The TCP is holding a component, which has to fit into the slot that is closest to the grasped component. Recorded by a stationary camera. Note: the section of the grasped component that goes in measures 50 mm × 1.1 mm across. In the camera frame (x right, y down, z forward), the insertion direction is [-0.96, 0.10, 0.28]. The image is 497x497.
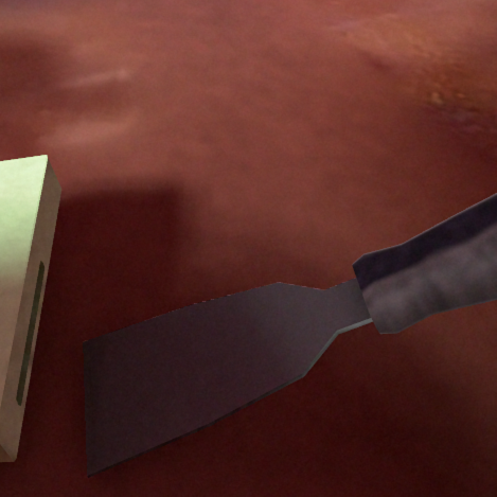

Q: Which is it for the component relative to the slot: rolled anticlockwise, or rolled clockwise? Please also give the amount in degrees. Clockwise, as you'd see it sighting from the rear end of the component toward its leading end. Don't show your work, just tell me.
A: clockwise, 1°
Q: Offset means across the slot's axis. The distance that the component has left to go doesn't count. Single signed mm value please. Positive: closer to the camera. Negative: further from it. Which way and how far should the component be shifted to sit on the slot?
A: 6.9
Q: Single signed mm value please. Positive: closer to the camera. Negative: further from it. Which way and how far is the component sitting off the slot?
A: -6.9
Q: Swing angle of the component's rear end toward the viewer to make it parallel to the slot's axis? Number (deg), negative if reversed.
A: -9
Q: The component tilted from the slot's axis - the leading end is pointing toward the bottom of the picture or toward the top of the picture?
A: down
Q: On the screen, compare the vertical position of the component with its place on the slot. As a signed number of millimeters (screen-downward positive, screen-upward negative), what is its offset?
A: +24.8 mm
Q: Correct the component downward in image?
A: No
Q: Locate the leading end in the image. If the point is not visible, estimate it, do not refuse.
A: (85, 405)
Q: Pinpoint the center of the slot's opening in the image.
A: (31, 328)
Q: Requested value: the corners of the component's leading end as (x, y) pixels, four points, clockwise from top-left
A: (82, 341), (84, 343), (88, 477), (86, 475)
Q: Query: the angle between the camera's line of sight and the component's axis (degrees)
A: 64°
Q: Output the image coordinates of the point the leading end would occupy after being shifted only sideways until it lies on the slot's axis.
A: (74, 325)
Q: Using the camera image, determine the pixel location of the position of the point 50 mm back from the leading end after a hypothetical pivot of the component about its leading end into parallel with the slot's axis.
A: (246, 396)
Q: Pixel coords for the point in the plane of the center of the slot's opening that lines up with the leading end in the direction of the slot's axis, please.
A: (43, 407)
